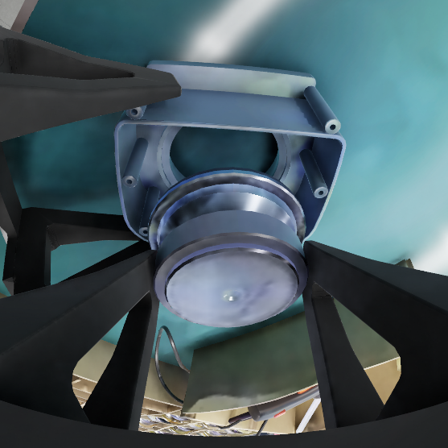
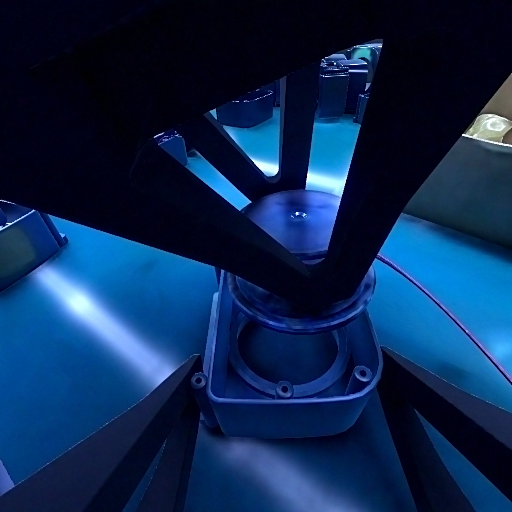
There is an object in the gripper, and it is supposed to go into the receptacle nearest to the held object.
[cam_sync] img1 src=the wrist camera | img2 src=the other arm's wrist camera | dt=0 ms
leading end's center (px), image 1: (226, 232)
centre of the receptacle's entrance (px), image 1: (226, 197)
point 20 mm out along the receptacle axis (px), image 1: (228, 238)
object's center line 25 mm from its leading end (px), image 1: (232, 292)
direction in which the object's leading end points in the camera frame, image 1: [-0.03, -0.58, 0.81]
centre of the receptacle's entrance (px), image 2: (289, 301)
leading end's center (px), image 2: (298, 276)
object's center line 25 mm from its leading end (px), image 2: (298, 219)
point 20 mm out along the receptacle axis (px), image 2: (291, 265)
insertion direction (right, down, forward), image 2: [0.05, 0.76, 0.65]
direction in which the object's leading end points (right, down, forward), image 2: [0.09, 0.77, 0.63]
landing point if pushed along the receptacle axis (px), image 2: (296, 301)
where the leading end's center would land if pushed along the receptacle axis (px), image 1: (225, 203)

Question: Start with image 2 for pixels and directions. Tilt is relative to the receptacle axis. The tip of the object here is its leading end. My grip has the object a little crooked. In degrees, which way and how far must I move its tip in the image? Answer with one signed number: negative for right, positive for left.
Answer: 3°

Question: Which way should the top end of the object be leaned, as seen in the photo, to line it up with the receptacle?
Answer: Right

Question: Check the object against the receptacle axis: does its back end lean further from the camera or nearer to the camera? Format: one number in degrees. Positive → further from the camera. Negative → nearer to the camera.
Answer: 1

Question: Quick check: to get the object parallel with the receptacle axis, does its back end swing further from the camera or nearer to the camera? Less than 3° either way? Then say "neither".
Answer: neither
